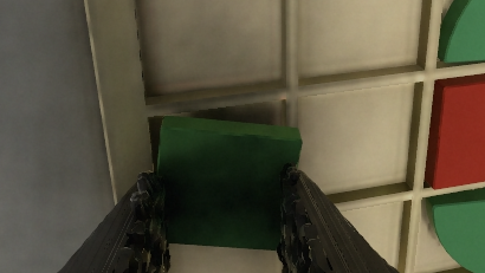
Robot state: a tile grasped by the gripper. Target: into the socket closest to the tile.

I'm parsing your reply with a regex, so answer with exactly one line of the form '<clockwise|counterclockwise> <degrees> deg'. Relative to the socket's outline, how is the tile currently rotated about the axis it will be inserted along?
clockwise 10 deg

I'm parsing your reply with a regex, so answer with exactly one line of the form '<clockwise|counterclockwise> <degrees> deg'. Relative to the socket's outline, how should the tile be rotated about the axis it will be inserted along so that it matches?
counterclockwise 10 deg

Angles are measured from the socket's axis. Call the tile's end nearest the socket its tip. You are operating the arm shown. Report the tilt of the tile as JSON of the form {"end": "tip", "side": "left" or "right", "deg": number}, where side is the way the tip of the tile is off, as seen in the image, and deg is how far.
{"end": "tip", "side": "right", "deg": 8}

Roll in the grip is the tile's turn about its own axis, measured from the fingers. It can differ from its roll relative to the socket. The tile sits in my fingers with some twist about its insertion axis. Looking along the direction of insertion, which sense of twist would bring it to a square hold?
Counterclockwise

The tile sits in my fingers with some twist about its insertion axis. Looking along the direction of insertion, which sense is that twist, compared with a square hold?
Clockwise

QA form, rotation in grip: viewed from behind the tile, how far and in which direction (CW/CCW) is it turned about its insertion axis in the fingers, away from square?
8° CW
